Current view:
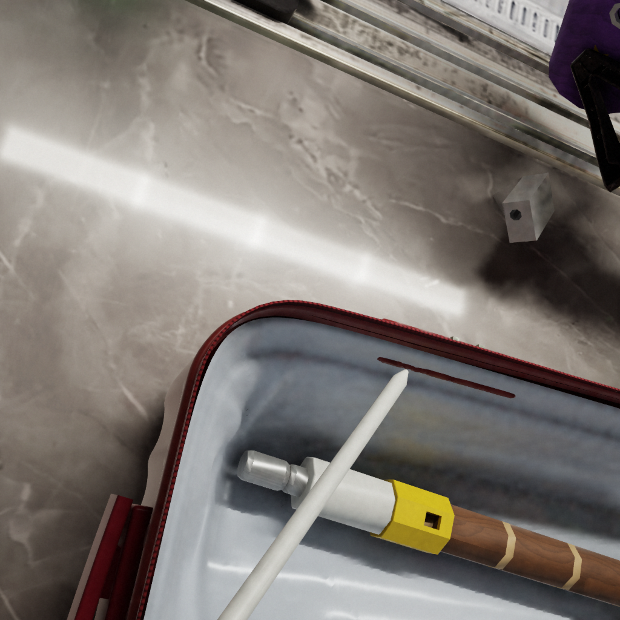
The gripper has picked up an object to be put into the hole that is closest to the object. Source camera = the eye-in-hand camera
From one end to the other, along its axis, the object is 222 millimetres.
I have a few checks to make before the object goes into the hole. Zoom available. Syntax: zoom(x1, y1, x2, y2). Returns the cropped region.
zoom(330, 140, 610, 420)
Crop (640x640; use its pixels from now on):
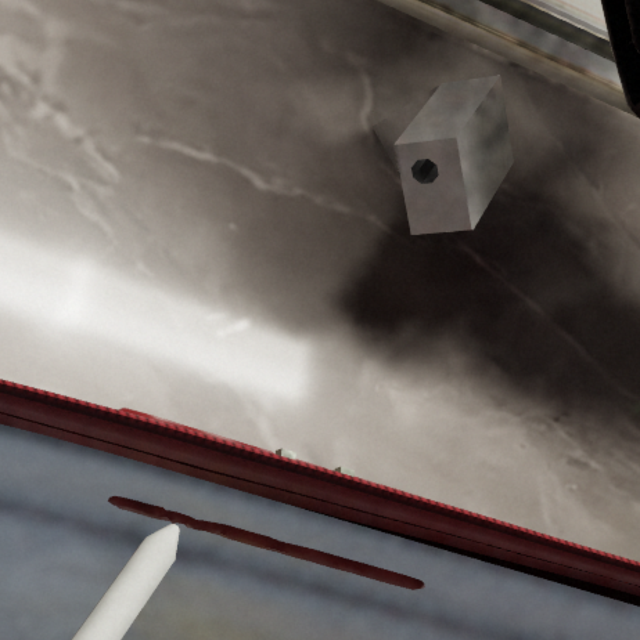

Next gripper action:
Move the object 3.0 mm left and 5.7 mm down in the image. Then guide it straight in.
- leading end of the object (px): [174, 527]
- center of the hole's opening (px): [424, 171]
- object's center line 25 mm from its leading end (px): [117, 609]
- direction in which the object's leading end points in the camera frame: [0.47, -0.45, 0.76]
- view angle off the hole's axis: 25 deg
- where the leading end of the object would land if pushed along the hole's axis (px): [439, 153]
